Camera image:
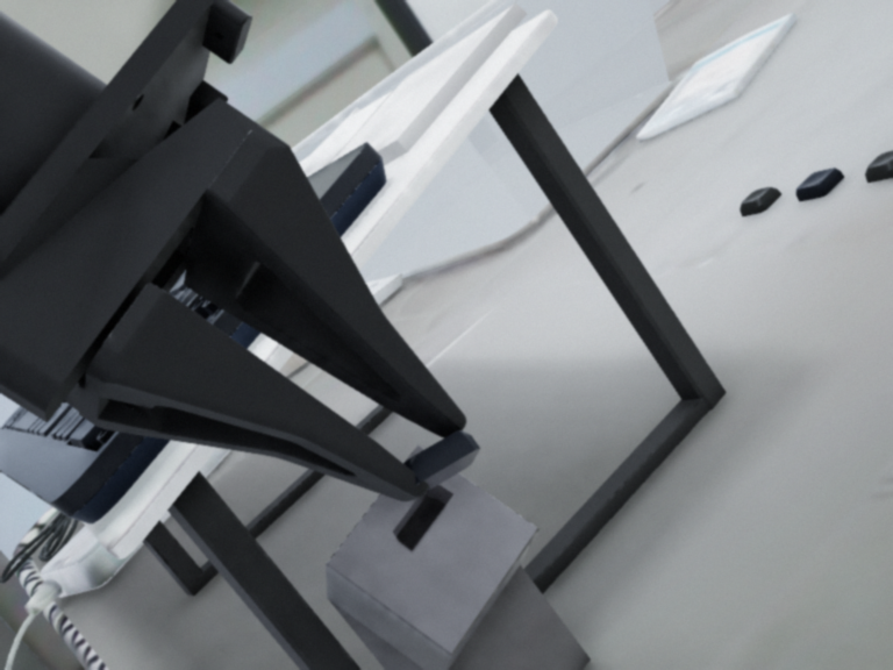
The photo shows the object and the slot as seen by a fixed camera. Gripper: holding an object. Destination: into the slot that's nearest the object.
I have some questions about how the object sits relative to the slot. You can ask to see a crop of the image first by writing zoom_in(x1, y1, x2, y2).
zoom_in(320, 390, 510, 580)
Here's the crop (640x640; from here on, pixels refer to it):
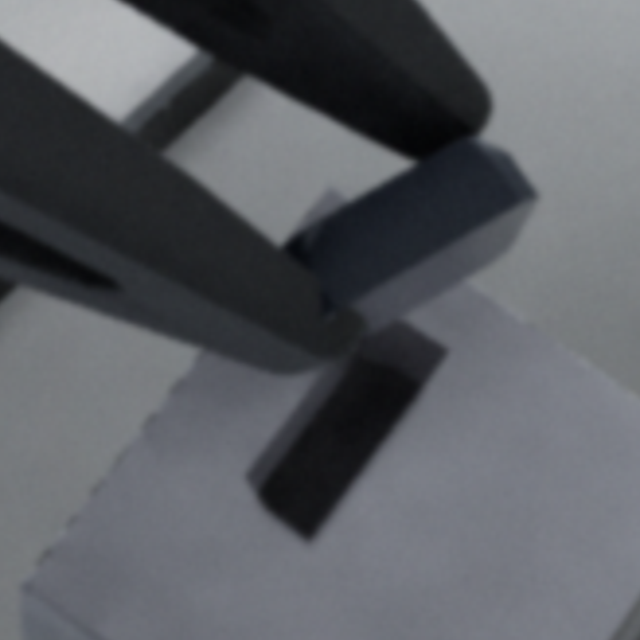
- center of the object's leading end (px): [378, 281]
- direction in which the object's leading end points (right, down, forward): [-0.11, 0.34, 0.93]
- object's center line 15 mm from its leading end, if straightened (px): [394, 206]
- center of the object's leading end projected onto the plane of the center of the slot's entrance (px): [352, 398]
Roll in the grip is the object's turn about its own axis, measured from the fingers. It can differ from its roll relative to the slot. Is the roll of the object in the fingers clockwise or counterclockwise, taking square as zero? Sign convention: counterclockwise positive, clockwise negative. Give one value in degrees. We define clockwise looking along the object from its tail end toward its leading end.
-29
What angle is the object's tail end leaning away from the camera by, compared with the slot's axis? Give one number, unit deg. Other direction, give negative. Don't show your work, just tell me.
-6
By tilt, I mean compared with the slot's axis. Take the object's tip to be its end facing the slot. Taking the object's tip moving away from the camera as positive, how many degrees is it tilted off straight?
6°
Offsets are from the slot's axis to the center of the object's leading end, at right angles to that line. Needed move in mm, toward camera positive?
2 mm
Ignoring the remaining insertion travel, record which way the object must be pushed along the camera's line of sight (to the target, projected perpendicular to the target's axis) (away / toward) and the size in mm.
Toward, 2 mm
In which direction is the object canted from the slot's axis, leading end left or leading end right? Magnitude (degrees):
left, 3°
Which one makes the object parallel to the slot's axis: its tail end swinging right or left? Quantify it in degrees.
left, 3°
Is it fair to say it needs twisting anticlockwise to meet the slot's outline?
Yes
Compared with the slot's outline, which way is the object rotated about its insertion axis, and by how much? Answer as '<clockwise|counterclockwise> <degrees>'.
clockwise 23
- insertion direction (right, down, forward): [-0.08, 0.44, 0.89]
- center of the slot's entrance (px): [343, 419]
